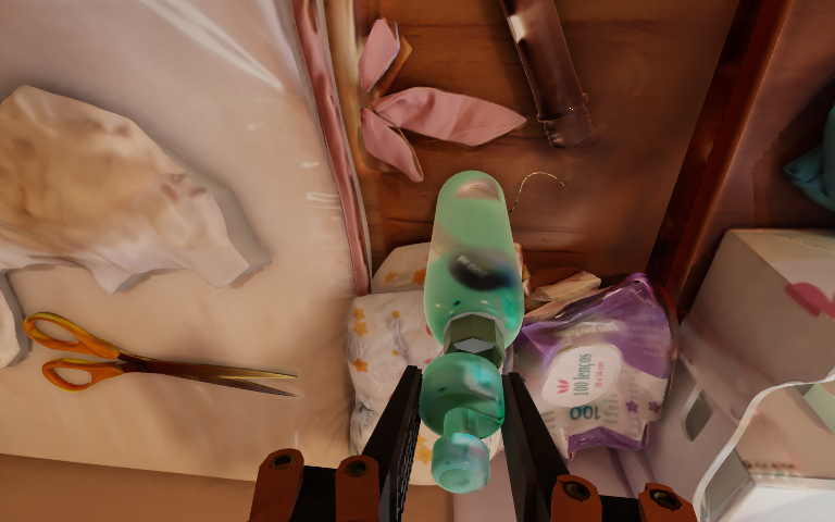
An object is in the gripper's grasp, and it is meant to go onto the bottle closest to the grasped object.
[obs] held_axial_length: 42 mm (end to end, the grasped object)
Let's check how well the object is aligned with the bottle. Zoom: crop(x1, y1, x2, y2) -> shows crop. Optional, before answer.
crop(350, 242, 630, 522)
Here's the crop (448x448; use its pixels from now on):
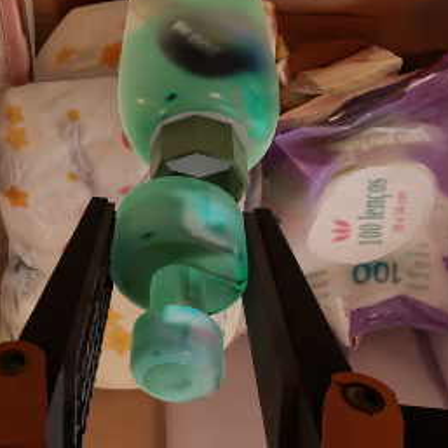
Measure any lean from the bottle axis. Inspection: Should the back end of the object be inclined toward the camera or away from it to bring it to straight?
The back end should be inclined 4° away from the camera.
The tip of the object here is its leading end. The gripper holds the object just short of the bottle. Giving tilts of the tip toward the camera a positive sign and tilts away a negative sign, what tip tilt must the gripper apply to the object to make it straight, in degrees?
+4°
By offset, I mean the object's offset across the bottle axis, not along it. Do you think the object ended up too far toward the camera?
Yes
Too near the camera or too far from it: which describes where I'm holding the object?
Too near the camera.
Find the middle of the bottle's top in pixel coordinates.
[198, 185]
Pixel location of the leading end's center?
[179, 221]
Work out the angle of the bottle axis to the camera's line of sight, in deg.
49
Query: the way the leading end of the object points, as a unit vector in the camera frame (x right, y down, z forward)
[0.11, -0.51, 0.85]
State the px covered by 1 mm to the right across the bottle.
3.6
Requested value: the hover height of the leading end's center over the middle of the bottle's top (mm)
14.2
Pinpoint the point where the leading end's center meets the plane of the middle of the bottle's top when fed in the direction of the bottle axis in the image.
[179, 180]
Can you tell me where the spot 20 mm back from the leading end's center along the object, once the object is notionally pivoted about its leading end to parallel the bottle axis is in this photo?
[178, 291]
